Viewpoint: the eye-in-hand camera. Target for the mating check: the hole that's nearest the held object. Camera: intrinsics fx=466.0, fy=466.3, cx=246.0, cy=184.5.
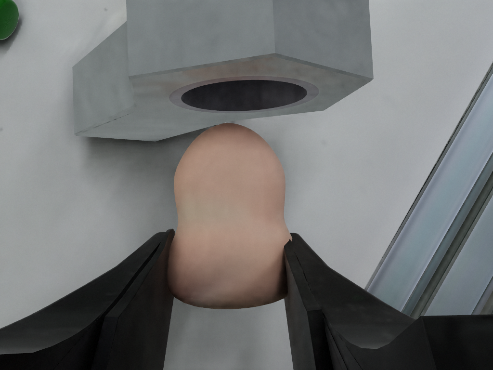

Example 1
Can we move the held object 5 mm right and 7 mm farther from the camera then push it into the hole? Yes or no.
No. That move goes the wrong way. Move the held object 5 mm right and 7 mm closer to the camera. Then guide it straight in.
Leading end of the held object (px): (227, 122)
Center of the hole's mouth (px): (244, 97)
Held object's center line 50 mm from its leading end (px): (234, 285)
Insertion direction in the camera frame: [-0.04, -1.00, 0.05]
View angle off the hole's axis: 76 degrees
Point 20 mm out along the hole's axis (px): (247, 164)
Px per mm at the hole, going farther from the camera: 0.8
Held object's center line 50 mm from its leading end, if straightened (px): (234, 285)
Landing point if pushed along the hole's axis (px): (226, 103)
